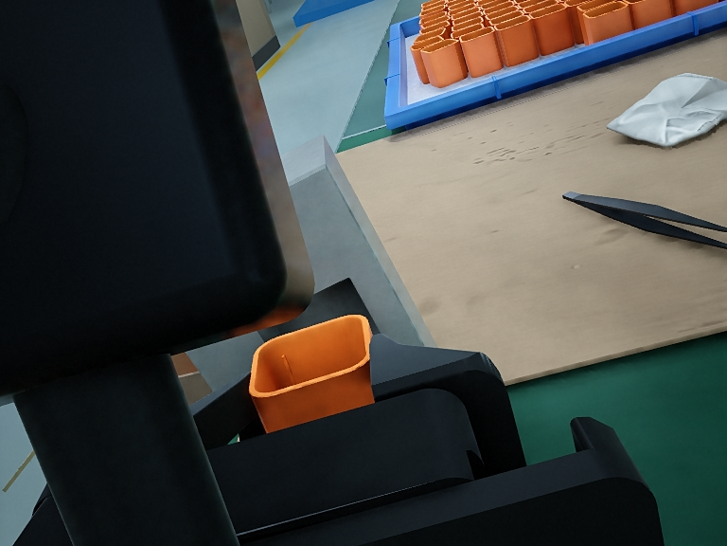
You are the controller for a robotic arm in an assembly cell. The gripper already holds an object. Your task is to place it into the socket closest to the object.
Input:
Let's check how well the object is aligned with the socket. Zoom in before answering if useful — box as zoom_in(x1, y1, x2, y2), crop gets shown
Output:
zoom_in(100, 180, 430, 510)
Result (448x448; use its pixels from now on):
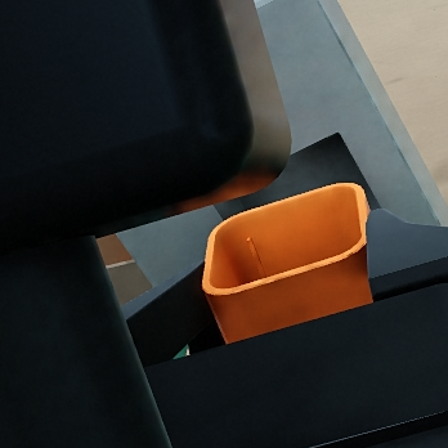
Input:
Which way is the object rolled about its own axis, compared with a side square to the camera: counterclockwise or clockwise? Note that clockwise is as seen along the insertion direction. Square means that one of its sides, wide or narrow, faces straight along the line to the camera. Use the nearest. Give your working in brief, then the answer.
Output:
Across its leading end, its midline runs from (252, 289) to (372, 252)
Square to the camera, that would run from (249, 274) to (375, 267)
So it's rolled about 16° counterclockwise
Answer: counterclockwise
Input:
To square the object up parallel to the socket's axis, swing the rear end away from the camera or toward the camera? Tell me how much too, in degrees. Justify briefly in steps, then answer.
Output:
Leading end at (312, 271)
10 mm back along its center line: (313, 294)
If it were straight, that would be at (313, 298)
The difference has a component of 3.1 px toward the camera
At about 4.26 px/mm, that's 3.1 / 4.26 = 0.7 mm
Its rear end leans asin(0.7 / 10) = 4° that way, so its leading end points away from the camera
Answer: away, 4°
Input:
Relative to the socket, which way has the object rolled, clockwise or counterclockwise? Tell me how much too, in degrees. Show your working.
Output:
Across its leading end, its midline runs from (252, 289) to (372, 252)
Matched to the socket, that would run from (257, 297) to (368, 243)
So it's rolled about 10° clockwise
Answer: clockwise, 10°
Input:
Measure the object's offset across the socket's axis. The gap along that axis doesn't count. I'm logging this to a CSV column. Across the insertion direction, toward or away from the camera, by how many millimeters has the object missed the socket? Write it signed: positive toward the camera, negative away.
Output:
2.1
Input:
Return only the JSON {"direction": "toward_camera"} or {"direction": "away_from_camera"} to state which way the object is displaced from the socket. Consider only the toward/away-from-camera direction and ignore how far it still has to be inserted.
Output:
{"direction": "toward_camera"}
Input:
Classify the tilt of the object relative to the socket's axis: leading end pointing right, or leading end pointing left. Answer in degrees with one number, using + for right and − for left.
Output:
0
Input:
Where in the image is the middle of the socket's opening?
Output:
(310, 226)
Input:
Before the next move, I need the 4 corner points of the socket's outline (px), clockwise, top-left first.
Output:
(206, 195), (338, 131), (409, 256), (284, 314)
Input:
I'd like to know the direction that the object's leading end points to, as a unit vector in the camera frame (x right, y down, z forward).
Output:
[-0.06, -0.34, 0.94]
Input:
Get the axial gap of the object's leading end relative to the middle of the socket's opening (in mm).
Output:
22.1 mm
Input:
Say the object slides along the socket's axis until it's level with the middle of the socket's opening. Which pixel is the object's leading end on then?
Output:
(309, 218)
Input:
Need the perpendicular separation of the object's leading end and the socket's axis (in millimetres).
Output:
2.1 mm
